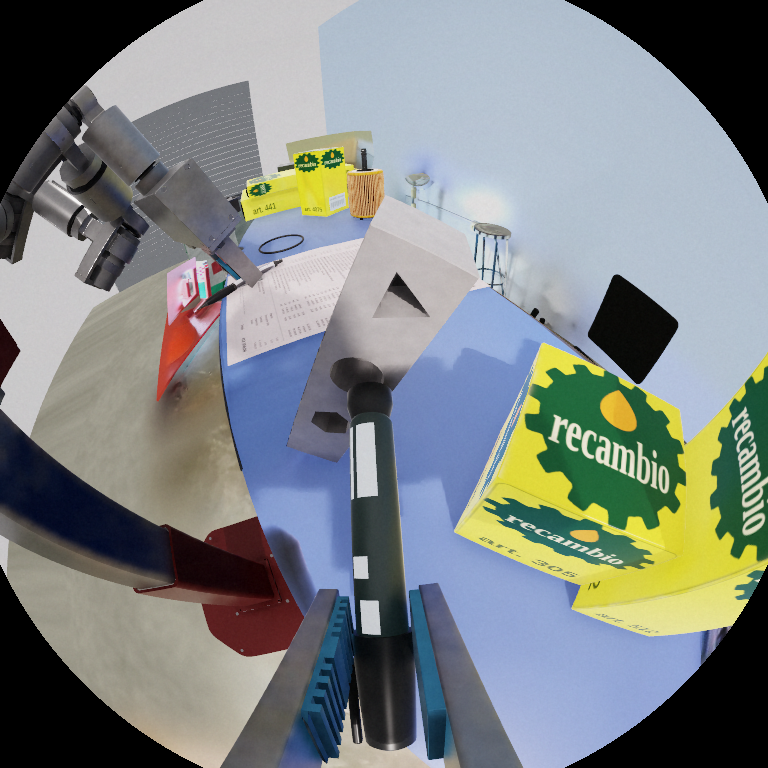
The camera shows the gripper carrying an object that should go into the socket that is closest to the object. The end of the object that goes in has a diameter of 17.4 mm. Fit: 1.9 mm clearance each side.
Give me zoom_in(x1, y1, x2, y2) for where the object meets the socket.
zoom_in(240, 310, 500, 570)
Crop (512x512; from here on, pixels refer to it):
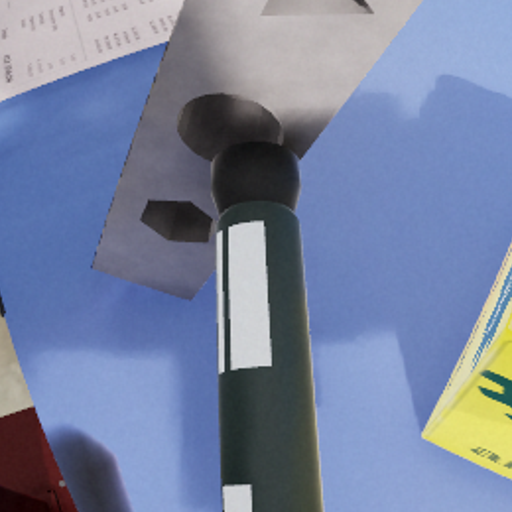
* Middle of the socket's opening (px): x=229, y=132
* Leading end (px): x=254, y=158
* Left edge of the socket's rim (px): x=176, y=121
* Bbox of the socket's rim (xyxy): [176, 93, 283, 166]
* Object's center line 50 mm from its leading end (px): x=267, y=413
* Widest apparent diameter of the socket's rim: 108 px
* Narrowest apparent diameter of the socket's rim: 71 px
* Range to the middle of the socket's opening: 11.3 cm
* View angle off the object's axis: 57°
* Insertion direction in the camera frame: [0.11, -0.75, 0.65]
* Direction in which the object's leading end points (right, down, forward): [-0.06, -0.82, 0.56]
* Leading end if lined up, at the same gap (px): x=228, y=137
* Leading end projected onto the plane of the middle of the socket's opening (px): x=255, y=153
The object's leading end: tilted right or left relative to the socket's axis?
Left
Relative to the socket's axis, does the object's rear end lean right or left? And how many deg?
Right, 11°
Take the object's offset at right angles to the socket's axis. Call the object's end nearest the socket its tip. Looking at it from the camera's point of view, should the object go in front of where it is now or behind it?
front
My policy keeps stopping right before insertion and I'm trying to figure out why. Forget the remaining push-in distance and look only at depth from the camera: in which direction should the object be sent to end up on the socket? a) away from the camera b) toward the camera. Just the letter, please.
b
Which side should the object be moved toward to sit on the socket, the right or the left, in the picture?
left
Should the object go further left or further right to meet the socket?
left
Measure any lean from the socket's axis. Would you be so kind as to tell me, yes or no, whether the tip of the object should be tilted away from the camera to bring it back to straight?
Yes
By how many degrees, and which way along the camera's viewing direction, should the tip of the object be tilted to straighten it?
4° away from the camera
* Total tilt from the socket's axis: 12°
